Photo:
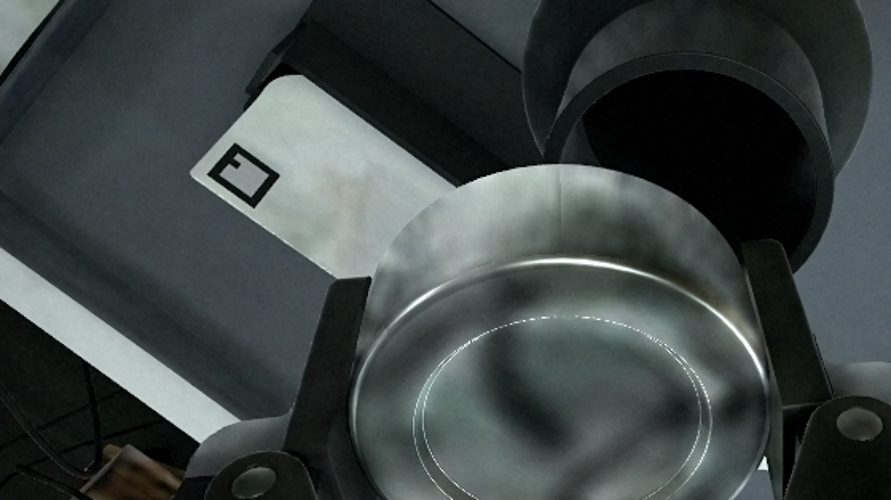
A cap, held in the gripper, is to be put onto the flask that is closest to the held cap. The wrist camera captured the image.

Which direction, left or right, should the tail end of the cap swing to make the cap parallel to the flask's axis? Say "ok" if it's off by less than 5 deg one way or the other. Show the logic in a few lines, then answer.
Leading end at [560, 328]
20 mm back along its center line: [562, 420]
If it were straight, that would be at [538, 413]
The difference has a component of 24.2 px right
At about 7.44 px/mm, that's 24.2 / 7.44 = 3.3 mm
Its tail end leans asin(3.3 / 20) = 9° that way, so its leading end points left
=> left
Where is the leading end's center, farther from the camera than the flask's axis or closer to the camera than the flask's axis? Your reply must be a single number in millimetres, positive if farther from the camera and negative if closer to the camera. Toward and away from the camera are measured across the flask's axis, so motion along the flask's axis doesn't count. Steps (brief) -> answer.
Leading end at [560, 328], flask at [685, 193]
Gap along the axis ≈ 28.9 mm
Pushed straight on, it lands at [584, 233]
Its miss has a component of 57.4 px farther from the camera
Scale that way ≈ 5.14 px/mm
Offset = 57.4 / 5.14 = 11.2 mm
=> 11.2
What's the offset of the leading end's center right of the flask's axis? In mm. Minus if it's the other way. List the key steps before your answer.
Leading end at [560, 328], flask at [685, 193]
Gap along the axis ≈ 28.9 mm
Pushed straight on, it lands at [584, 233]
Its miss has a component of 91.6 px left
Scale that way ≈ 5.87 px/mm
Offset = 91.6 / 5.87 = 15.6 mm
=> -15.6
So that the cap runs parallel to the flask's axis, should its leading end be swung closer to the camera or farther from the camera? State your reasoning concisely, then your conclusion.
If it were straight, the cap would be seen about 36° from end-on
It's seen about 38° from end-on
Its tail end leans 38 - 36 = 2° farther from the camera, so its leading end points closer to the camera
=> farther
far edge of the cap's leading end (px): [540, 463]
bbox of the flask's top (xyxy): [540, 52, 835, 315]
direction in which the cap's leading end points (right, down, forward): [-0.05, -0.58, 0.81]
